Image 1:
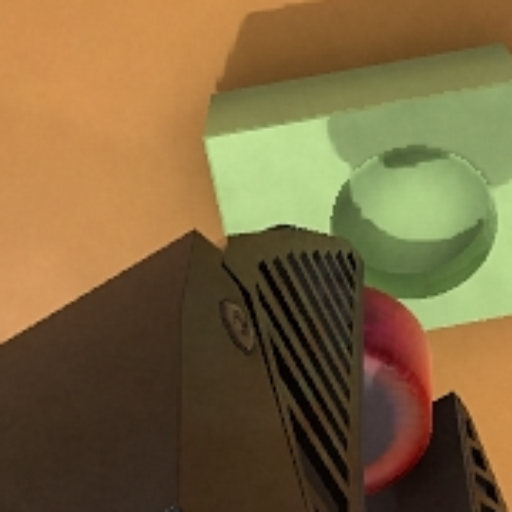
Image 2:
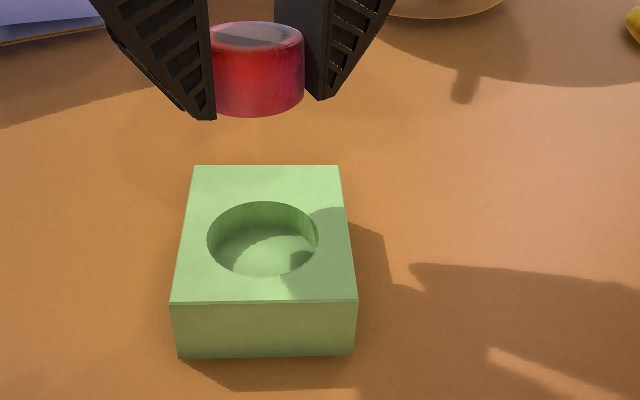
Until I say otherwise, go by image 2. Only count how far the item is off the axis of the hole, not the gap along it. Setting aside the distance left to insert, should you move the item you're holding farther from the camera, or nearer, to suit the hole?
Nearer
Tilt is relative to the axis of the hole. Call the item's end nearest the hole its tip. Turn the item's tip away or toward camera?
away
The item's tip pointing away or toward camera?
toward
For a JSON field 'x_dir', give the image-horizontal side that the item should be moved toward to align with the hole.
right
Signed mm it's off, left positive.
1.6 mm
